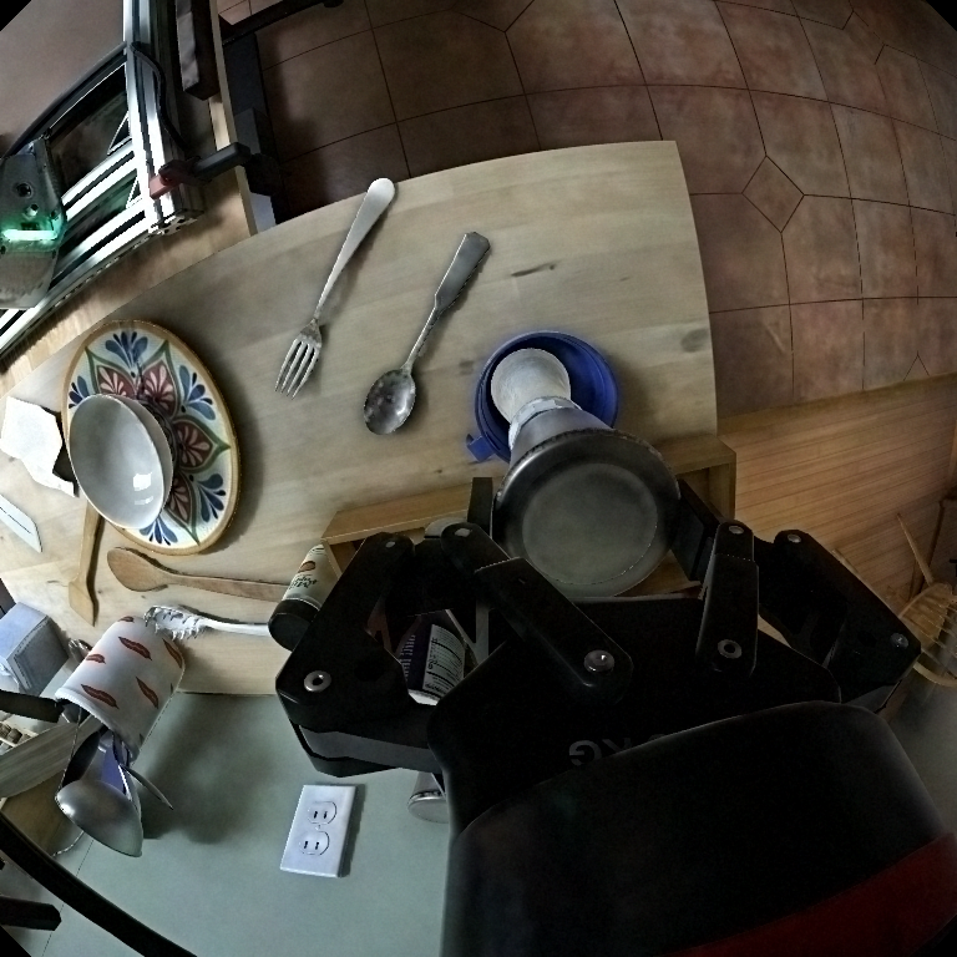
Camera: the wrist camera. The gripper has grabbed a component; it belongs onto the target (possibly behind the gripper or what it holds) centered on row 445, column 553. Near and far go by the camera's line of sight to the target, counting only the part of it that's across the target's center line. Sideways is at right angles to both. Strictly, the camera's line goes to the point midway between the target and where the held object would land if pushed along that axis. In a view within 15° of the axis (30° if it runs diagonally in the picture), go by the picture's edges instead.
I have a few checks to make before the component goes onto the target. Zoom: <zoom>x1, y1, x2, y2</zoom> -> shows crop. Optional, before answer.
<zoom>390, 300, 680, 590</zoom>
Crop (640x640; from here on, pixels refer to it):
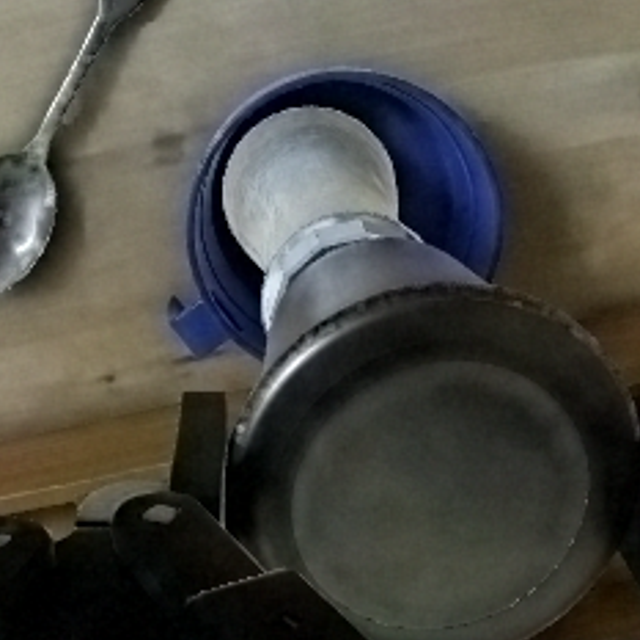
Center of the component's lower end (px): (383, 352)
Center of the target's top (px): (360, 320)
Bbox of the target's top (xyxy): [270, 232, 448, 403]
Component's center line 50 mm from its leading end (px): (427, 463)
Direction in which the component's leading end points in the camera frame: [0.03, -0.39, 0.92]
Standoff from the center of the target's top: 39 mm
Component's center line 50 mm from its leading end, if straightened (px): (431, 471)
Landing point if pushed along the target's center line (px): (358, 291)
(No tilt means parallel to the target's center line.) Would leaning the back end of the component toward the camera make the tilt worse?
Yes
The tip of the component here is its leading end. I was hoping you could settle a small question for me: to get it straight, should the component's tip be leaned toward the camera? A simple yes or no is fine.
Yes
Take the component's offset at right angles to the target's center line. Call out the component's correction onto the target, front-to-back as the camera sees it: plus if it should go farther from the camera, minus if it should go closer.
+7 mm
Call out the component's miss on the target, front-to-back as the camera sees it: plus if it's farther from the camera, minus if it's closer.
-7 mm
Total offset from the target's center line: 8 mm
